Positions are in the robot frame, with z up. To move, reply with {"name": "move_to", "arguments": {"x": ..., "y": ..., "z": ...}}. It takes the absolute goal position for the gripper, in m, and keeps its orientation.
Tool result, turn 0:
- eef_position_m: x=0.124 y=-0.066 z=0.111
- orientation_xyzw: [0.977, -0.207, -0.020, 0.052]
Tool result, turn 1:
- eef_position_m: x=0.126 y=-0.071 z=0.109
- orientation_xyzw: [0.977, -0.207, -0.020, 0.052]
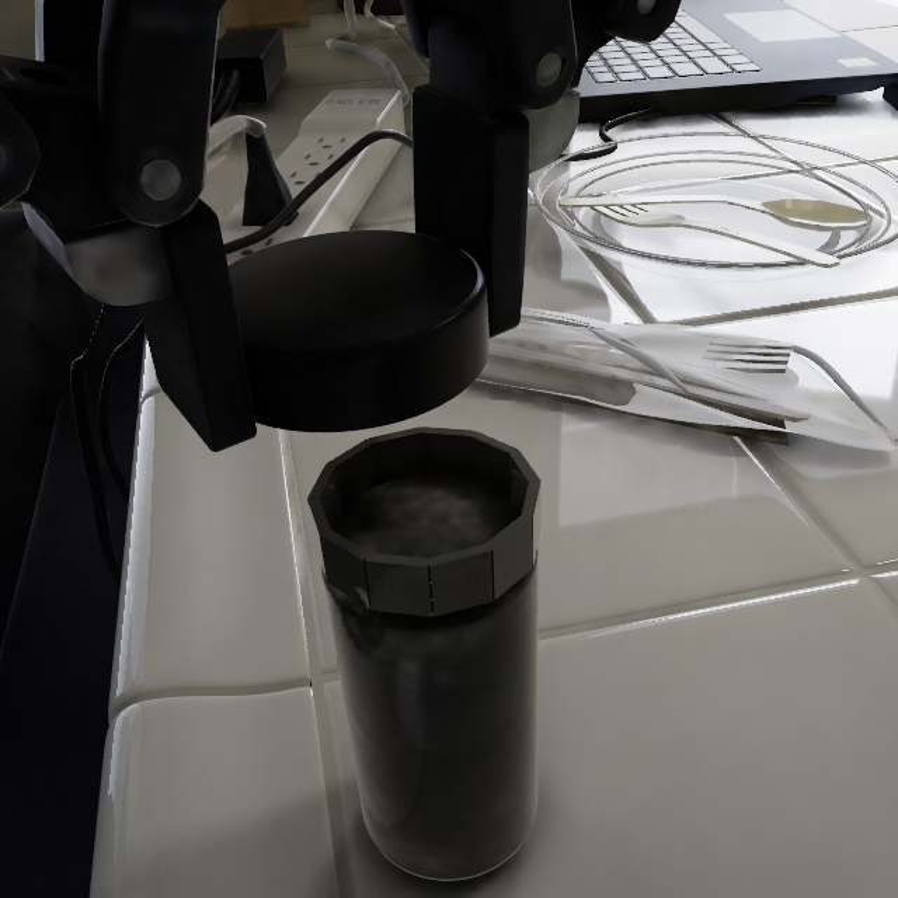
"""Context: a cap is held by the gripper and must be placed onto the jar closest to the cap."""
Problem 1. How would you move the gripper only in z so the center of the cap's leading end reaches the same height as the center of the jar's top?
{"name": "move_to", "arguments": {"x": 0.126, "y": -0.071, "z": 0.087}}
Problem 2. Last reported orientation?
[0.977, -0.207, -0.020, 0.052]
